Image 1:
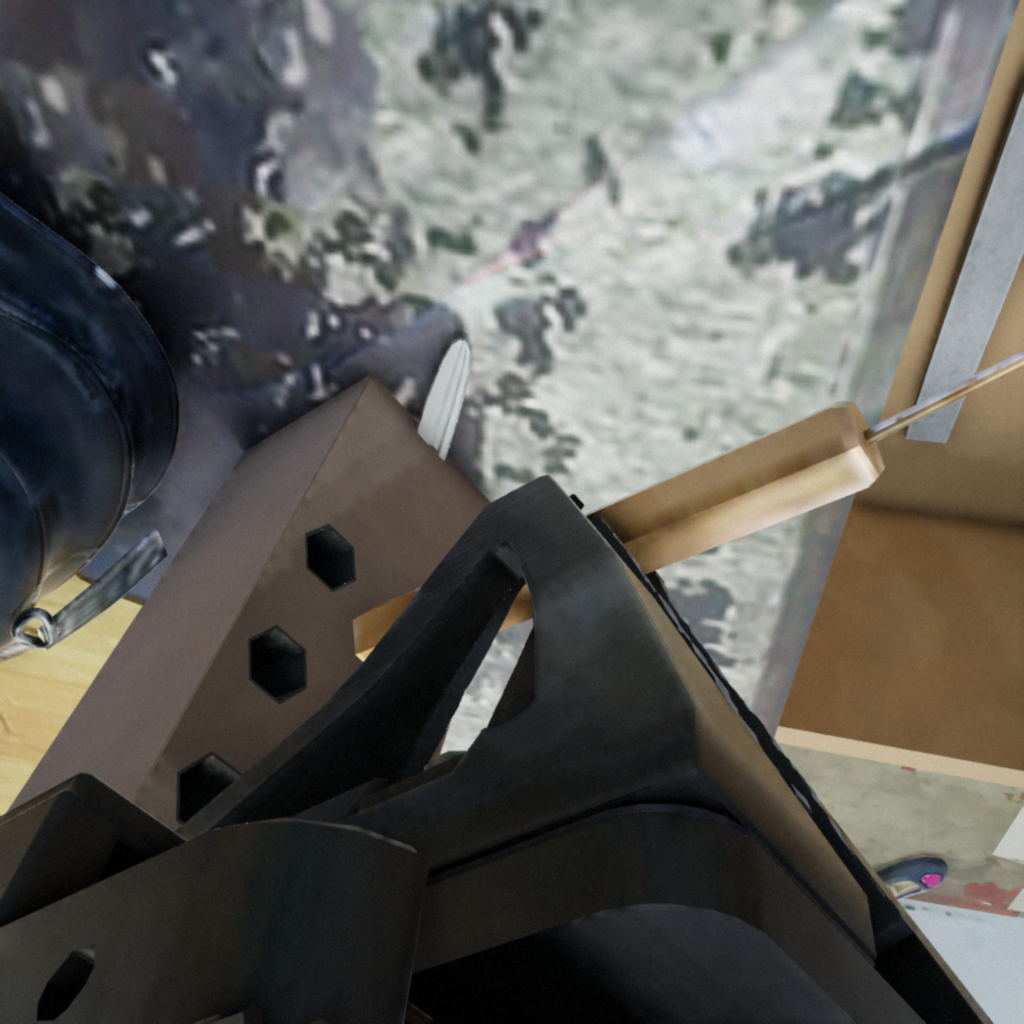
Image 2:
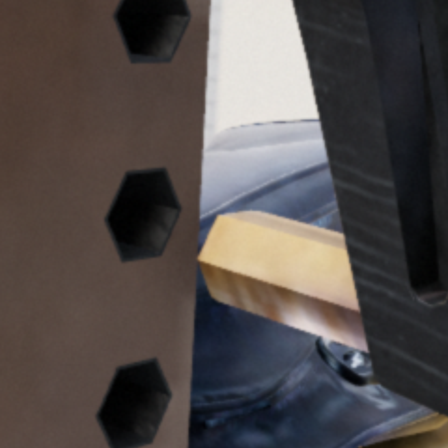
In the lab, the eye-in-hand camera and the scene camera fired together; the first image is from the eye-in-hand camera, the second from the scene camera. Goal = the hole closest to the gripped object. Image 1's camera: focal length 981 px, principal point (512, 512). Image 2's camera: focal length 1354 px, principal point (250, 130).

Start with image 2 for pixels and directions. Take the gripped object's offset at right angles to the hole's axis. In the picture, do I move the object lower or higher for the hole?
Move it higher in the picture.
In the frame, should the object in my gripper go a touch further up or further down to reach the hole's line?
up
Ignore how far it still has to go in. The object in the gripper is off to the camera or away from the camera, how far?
To the camera, 3 mm.
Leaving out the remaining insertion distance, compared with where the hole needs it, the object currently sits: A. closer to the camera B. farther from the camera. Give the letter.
A
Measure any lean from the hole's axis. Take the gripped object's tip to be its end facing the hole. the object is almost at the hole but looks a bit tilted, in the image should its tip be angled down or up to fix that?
its tip should be angled down.
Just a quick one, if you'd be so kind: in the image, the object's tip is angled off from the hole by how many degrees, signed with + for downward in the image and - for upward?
-2°
